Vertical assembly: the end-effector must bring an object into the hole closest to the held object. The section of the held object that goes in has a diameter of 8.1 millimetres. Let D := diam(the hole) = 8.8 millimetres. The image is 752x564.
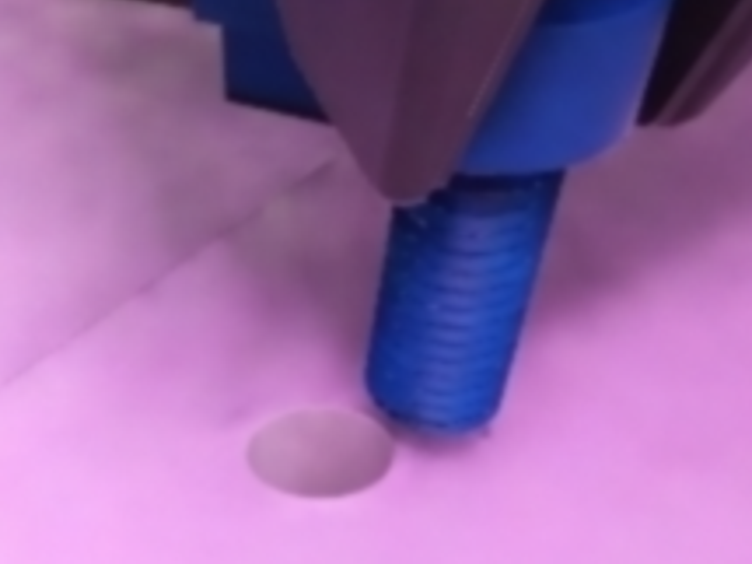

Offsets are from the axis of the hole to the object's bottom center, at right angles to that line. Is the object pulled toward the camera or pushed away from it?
pushed

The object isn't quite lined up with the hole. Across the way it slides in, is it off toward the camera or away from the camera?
away

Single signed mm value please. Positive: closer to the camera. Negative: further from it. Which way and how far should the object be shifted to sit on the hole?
2.2

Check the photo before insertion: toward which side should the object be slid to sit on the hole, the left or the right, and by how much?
The left, 6.6 mm

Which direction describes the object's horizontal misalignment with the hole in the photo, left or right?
Right

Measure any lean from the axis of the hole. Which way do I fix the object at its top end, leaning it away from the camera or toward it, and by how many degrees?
Away from the camera, 5.4°

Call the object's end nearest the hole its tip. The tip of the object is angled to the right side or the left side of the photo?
It is angled to the left side.
